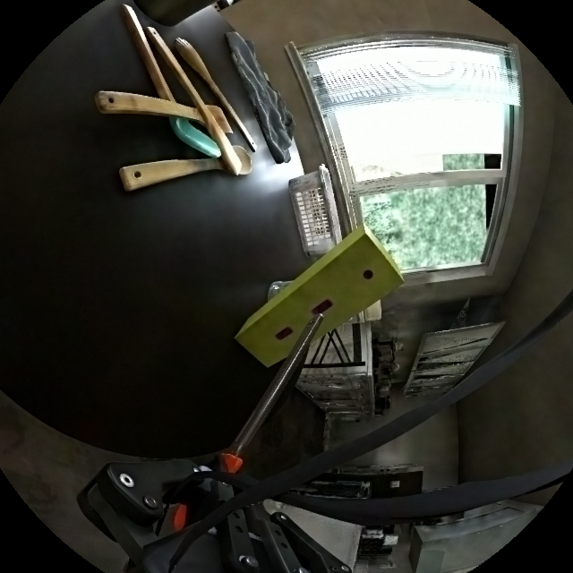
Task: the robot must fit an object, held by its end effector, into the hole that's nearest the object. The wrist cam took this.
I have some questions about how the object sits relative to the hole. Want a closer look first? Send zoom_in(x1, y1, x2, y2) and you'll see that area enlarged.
zoom_in(270, 290, 370, 390)
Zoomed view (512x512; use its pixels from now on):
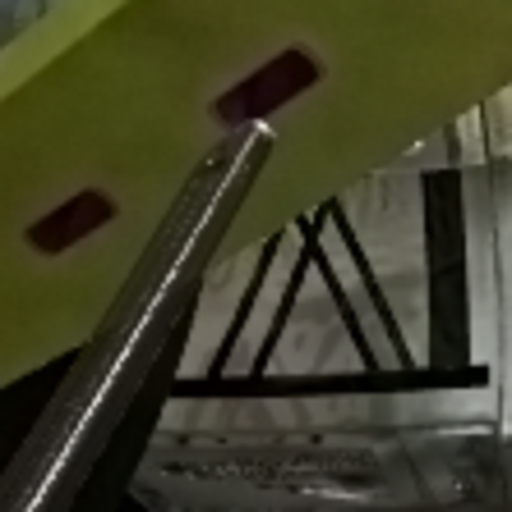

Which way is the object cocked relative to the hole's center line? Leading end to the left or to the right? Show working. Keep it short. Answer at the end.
Leading end at (245, 135)
50 mm back along its center line: (155, 287)
If it were straight, that would be at (202, 283)
The difference has a component of 44.1 px to the left
At about 5.35 px/mm, that's 44.1 / 5.35 = 8.2 mm
Its rear end leans asin(8.2 / 50) = 9° that way, so its leading end points to the right
Answer: Right

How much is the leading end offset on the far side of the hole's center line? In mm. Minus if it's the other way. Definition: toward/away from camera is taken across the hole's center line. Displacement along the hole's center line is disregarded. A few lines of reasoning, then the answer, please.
Leading end at (245, 135), hole at (266, 90)
Gap along the axis ≈ 9.3 mm
Pushed straight in, it lands at (251, 113)
Its miss has a component of 25.9 px further from the camera
Scale that way ≈ 3.72 px/mm
Offset = 25.9 / 3.72 = 7.0 mm
Answer: 7.0

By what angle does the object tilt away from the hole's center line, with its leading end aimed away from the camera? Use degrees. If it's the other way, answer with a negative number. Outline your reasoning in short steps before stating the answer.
Leading end at (245, 135)
50 mm back along its center line: (155, 287)
If it were straight, that would be at (202, 283)
The difference has a component of 19.8 px further from the camera
At about 3.88 px/mm, that's 19.8 / 3.88 = 5.1 mm
Its rear end leans asin(5.1 / 50) = 6° that way, so its leading end points nearer to the camera
Answer: -6
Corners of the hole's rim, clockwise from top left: (209, 104), (295, 44), (324, 75), (238, 133)
